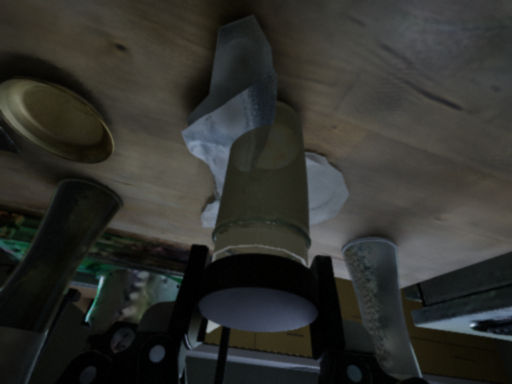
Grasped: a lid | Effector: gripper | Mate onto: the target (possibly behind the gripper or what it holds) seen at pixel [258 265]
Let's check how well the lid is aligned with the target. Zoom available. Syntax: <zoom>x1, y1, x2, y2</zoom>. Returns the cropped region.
<zoom>160, 170, 330, 340</zoom>
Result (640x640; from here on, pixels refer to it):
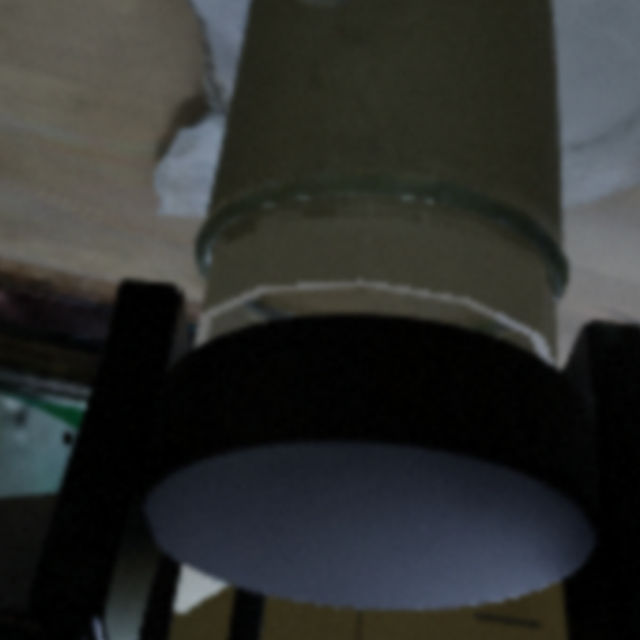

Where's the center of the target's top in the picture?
(372, 361)

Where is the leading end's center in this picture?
(372, 423)

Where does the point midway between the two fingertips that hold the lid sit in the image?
(377, 320)

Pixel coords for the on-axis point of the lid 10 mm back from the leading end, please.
(367, 509)

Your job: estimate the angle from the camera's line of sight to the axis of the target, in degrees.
69°

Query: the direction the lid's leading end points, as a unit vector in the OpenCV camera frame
[0.06, -0.70, 0.71]

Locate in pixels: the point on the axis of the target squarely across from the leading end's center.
(367, 422)

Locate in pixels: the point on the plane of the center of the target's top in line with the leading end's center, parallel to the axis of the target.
(377, 362)

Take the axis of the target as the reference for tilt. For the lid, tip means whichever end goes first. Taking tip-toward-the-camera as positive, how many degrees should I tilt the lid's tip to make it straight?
8 degrees

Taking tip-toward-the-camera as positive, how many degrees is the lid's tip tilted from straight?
-8 degrees

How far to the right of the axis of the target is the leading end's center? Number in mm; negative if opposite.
0.6

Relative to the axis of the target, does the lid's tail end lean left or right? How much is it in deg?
right, 1°

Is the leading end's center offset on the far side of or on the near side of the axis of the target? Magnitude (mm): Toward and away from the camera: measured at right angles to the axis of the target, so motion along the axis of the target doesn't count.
far side, 0.2 mm
